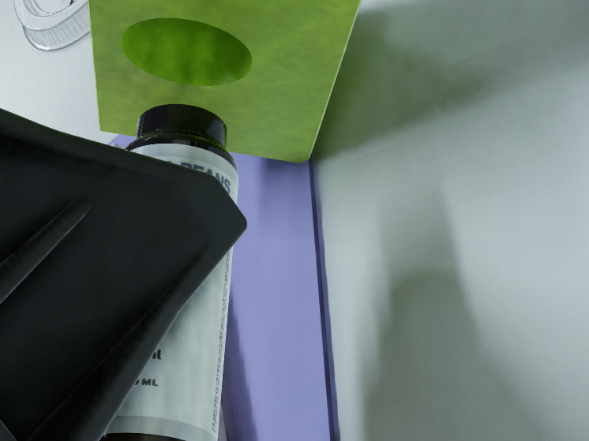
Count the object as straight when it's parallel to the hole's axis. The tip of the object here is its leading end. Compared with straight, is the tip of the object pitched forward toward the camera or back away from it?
The tip is pitched back away from the camera.

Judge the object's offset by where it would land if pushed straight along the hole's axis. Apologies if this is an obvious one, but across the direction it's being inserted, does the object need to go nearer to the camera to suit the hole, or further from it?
nearer

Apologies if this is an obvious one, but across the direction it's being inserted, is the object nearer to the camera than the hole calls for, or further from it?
further

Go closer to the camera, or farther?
Closer.

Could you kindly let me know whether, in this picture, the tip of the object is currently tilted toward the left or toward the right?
The tip is tilted toward the left.

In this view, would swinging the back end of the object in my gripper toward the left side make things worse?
No

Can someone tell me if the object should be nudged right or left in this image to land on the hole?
It should be nudged left.

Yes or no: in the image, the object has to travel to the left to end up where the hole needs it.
Yes
